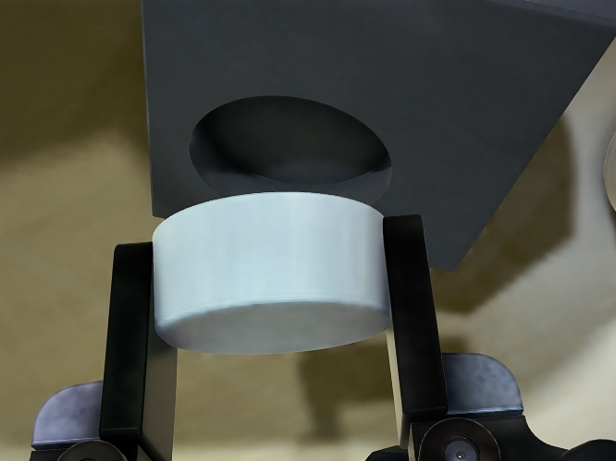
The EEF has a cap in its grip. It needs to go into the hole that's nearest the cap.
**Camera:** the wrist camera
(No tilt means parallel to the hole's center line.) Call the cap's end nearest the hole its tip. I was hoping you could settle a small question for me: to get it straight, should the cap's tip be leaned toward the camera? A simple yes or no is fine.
No
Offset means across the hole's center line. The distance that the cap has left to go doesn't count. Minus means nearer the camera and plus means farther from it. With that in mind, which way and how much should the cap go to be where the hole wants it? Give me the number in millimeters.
+13.6 mm
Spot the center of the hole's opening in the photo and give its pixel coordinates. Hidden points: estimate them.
(289, 165)
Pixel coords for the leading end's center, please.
(271, 236)
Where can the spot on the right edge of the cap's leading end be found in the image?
(385, 233)
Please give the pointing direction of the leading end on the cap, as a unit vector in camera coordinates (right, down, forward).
[-0.07, -0.95, 0.30]
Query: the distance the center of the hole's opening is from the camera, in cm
17.2 cm
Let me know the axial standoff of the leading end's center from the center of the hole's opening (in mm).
27.1 mm
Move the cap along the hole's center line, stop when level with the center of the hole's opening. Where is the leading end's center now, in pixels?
(290, 125)
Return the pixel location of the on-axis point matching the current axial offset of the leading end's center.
(271, 271)
